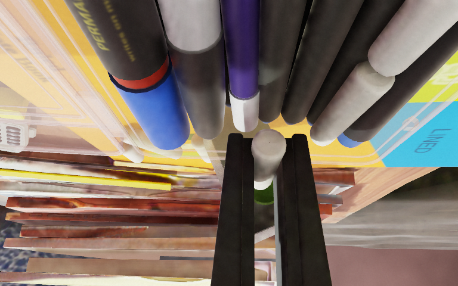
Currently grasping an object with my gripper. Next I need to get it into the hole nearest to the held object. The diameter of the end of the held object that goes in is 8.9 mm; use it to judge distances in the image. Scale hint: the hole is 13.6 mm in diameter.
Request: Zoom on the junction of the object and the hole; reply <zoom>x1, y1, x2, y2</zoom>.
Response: <zoom>200, 140, 300, 240</zoom>
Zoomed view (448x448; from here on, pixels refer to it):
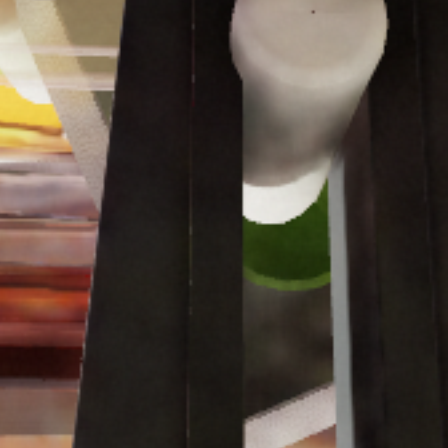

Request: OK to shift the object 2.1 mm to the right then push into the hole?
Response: Yes. It's already straight, so go ahead.

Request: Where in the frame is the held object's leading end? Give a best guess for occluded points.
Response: [269, 175]

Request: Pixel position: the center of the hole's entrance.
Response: [289, 197]

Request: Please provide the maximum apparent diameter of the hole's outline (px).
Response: 168 px

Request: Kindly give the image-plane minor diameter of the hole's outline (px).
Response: 160 px

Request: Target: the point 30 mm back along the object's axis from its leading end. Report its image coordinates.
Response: [303, 49]

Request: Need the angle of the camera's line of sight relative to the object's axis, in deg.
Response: 16 degrees

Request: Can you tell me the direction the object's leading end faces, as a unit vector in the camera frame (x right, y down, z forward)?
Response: [0.01, 0.35, 0.94]

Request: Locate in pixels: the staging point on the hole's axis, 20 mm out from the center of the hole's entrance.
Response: [313, 127]

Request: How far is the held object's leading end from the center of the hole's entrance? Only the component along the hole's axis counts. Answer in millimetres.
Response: 5.3 mm

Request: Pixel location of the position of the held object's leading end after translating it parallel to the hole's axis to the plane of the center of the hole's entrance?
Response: [264, 192]

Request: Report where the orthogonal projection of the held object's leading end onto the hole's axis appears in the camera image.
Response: [295, 181]
